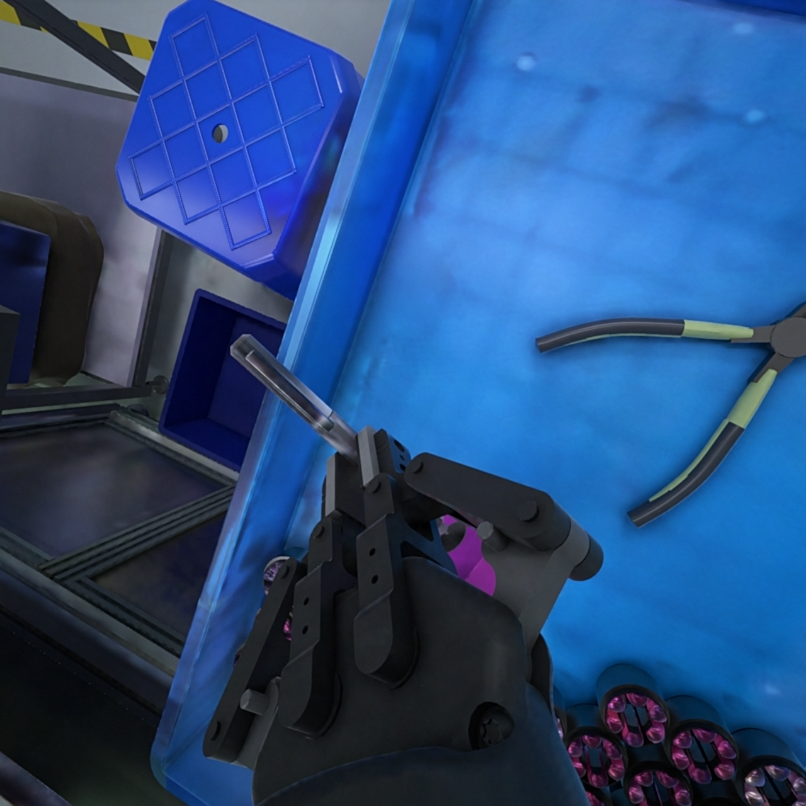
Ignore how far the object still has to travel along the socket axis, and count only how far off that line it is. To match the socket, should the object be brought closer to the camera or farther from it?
Farther

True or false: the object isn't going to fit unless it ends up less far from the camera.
False
